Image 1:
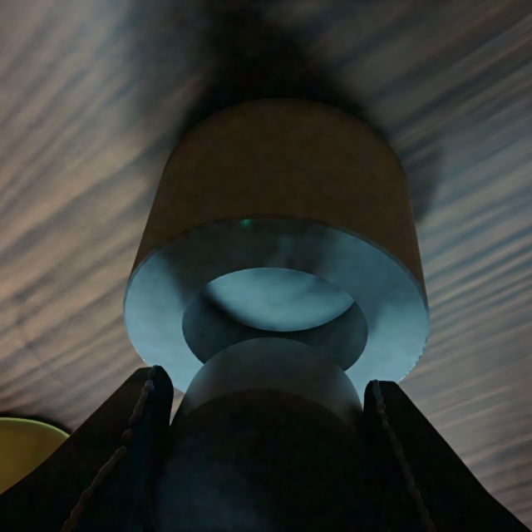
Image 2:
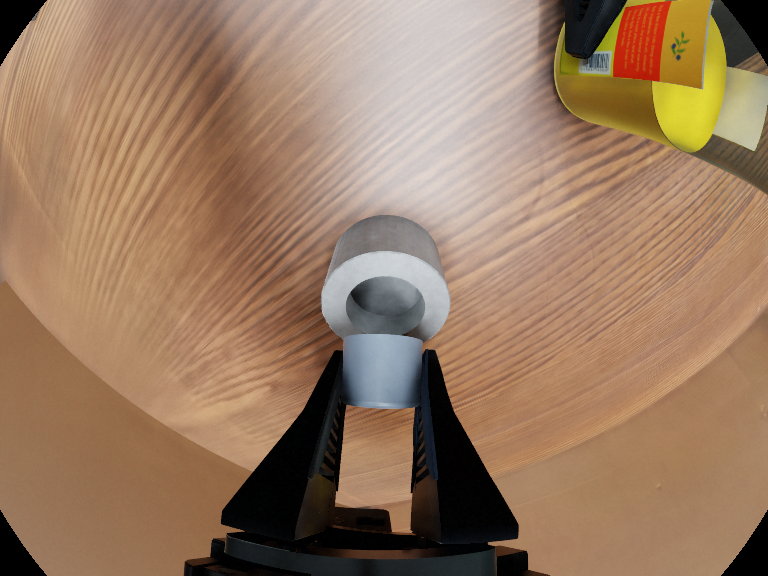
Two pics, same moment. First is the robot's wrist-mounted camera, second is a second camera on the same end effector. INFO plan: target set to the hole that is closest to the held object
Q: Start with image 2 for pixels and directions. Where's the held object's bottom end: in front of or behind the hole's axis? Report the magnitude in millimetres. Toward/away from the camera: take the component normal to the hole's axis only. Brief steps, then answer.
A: Image 2: leading end at (383, 341), hole at (385, 309)
Image 1: leading end at (271, 426), hole at (274, 334)
Let g be the gap along the axis, d the offset away from image 2's camera, and s the offset to the right in image 2
s ≈ -0.7 mm
In image 2 it looks 13.1 mm out along the axis: 0.64 g + 0.77 d = 13.1
In image 1 it looks 16.0 mm out along the axis: 0.77 g - 0.64 d + 0.05 s = 16.0
Solving: g = 20.7 mm, d = -0.2 mm
Answer: 0.2 mm in front

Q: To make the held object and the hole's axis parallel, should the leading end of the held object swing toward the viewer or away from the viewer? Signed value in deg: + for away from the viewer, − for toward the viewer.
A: +35
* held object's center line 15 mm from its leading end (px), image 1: (266, 467)
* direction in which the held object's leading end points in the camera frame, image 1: [0.06, -0.15, 0.99]
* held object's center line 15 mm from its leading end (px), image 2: (381, 377)
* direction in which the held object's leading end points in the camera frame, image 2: [0.04, -0.94, 0.32]
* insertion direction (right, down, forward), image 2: [0.02, -0.59, 0.81]
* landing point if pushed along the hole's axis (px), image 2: (383, 308)
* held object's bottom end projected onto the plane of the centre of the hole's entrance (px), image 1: (277, 335)
